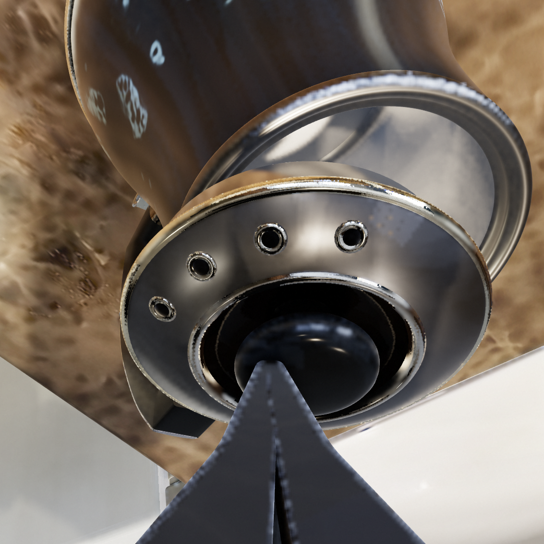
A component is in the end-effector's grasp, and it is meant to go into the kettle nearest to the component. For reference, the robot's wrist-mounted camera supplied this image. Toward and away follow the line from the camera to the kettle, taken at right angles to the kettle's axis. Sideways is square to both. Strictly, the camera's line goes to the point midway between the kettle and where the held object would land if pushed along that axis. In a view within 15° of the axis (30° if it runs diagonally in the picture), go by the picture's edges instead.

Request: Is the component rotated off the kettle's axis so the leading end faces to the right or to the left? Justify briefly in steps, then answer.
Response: Leading end at [297, 285]
20 mm back along its center line: [304, 351]
If it were straight, that would be at [321, 349]
The difference has a component of 15.9 px to the left
At about 4.73 px/mm, that's 15.9 / 4.73 = 3.4 mm
Its rear end leans asin(3.4 / 20) = 10° that way, so its leading end points to the right
Answer: Right
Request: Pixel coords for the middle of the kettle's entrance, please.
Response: [357, 255]
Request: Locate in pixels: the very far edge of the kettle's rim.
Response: [392, 348]
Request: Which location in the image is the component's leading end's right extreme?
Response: [447, 241]
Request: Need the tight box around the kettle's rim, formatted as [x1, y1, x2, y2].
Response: [189, 96, 520, 363]
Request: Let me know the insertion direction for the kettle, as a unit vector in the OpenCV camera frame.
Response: [-0.16, -0.63, 0.76]
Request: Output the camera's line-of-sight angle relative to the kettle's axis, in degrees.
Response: 46
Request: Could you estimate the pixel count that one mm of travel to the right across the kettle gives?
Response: 4.1
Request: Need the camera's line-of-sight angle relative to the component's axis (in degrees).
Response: 45
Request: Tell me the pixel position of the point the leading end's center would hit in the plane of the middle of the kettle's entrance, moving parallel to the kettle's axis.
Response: [290, 266]
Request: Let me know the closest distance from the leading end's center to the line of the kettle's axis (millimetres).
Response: 17.0
